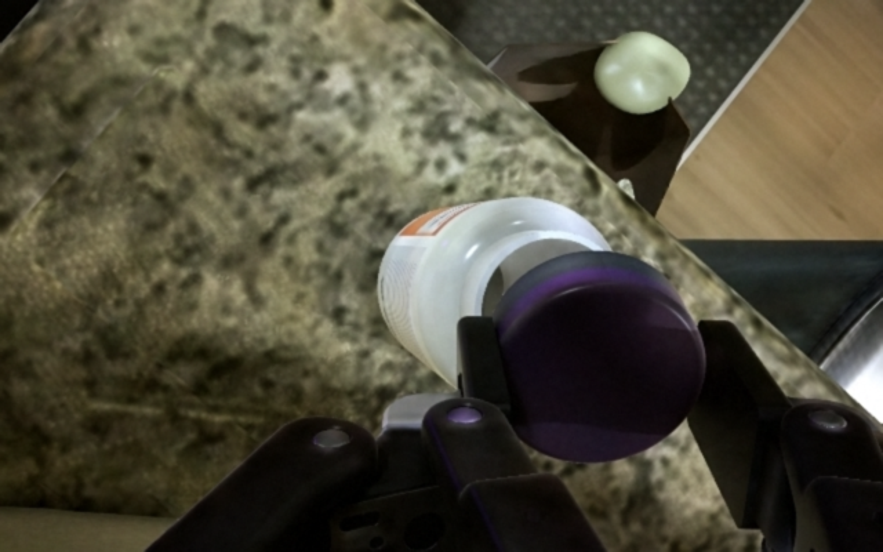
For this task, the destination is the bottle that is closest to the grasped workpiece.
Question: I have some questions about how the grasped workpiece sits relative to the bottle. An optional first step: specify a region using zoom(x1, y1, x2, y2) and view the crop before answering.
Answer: zoom(330, 160, 690, 520)
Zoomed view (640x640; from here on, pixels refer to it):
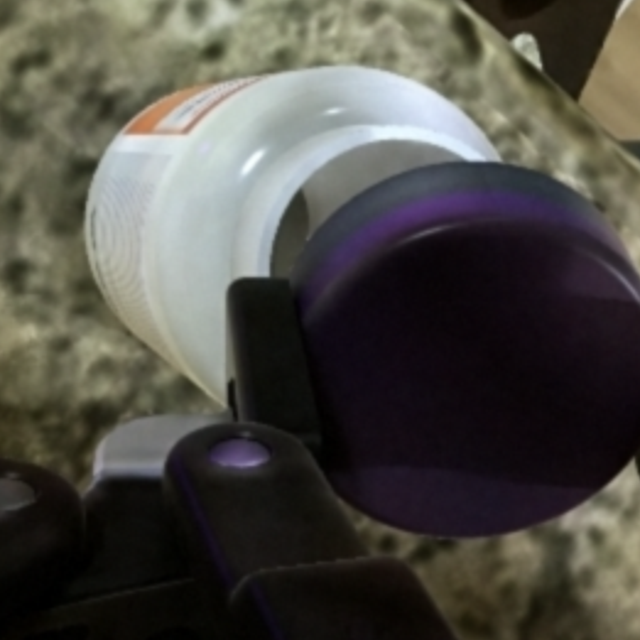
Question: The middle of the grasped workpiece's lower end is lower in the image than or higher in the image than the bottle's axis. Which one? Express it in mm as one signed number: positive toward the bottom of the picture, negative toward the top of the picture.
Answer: +3.7
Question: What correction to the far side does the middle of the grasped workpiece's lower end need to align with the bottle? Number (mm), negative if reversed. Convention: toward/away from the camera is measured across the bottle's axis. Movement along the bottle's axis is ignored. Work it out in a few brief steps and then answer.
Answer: Leading end at (456, 322), bottle at (398, 270)
Gap along the axis ≈ 13.6 mm
Pushed straight on, it lands at (415, 309)
Its miss has a component of 28.0 px to the far side
Scale that way ≈ 8.12 px/mm
Offset = 28.0 / 8.12 = 3.4 mm
Final answer: -3.4
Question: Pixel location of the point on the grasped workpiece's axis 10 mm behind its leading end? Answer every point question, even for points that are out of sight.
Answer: (472, 371)
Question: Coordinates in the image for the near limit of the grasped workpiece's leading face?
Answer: (287, 270)
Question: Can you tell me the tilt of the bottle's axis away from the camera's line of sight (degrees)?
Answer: 19°
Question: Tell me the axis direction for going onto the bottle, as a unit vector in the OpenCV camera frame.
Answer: [-0.19, -0.04, 0.98]
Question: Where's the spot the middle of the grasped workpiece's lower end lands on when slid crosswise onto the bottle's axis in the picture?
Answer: (437, 281)
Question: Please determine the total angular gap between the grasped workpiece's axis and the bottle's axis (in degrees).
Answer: 26°
